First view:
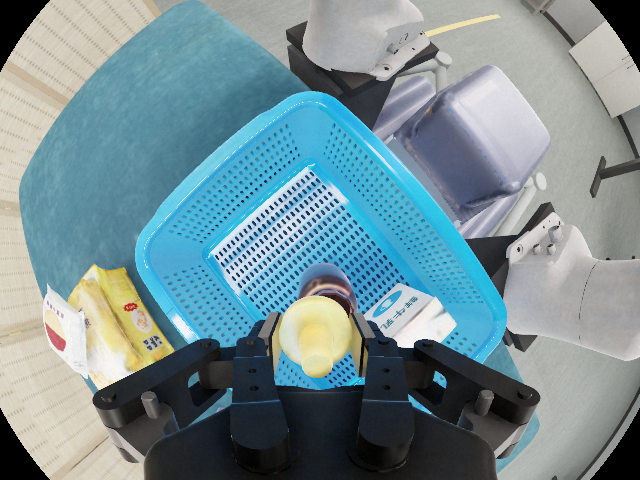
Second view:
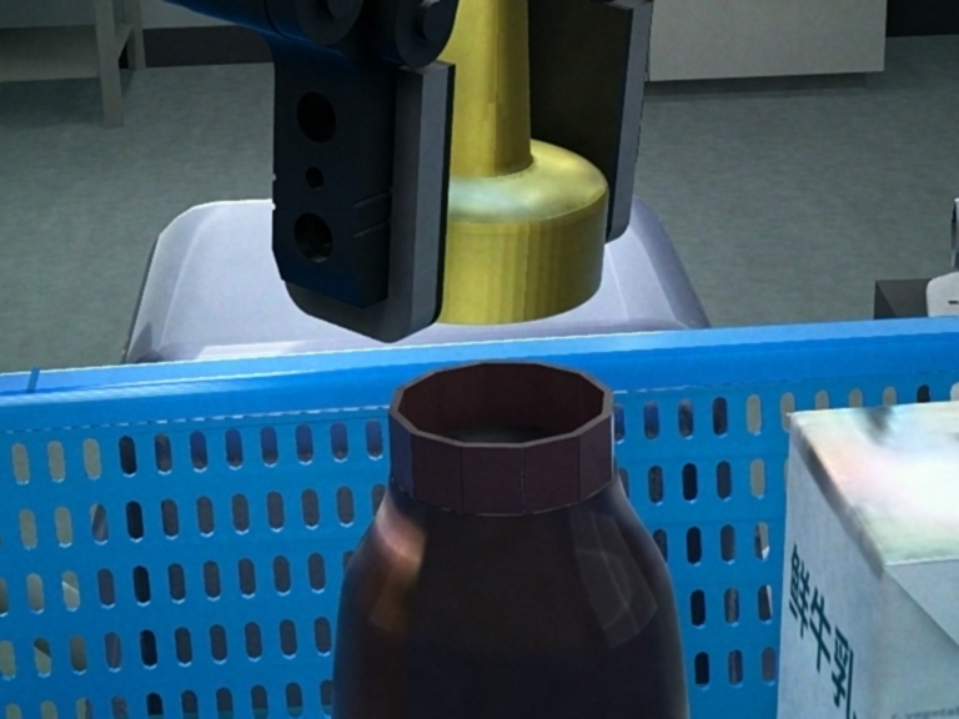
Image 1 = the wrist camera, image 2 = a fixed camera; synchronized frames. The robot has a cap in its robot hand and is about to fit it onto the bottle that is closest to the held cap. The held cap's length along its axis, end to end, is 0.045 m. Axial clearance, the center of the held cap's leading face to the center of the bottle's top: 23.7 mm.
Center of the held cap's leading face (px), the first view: [315, 327]
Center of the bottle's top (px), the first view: [329, 316]
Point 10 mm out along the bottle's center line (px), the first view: [330, 320]
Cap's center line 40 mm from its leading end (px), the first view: [317, 361]
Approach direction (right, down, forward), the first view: [-0.01, 0.04, 1.00]
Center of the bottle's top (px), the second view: [501, 401]
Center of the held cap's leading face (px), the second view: [461, 271]
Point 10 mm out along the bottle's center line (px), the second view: [499, 339]
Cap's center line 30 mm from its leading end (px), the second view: [472, 67]
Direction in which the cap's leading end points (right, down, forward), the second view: [-0.05, 0.91, 0.40]
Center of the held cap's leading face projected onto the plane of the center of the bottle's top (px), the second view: [466, 423]
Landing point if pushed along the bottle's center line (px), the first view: [315, 317]
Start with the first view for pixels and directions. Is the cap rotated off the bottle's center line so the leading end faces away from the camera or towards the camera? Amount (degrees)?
Towards, 5 degrees
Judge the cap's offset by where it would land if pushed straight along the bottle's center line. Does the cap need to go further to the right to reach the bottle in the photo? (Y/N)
Y
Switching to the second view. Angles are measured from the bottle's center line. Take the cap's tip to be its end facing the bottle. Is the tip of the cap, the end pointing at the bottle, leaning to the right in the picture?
No
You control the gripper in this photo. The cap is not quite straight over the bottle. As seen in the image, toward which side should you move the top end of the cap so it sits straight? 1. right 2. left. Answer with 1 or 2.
2
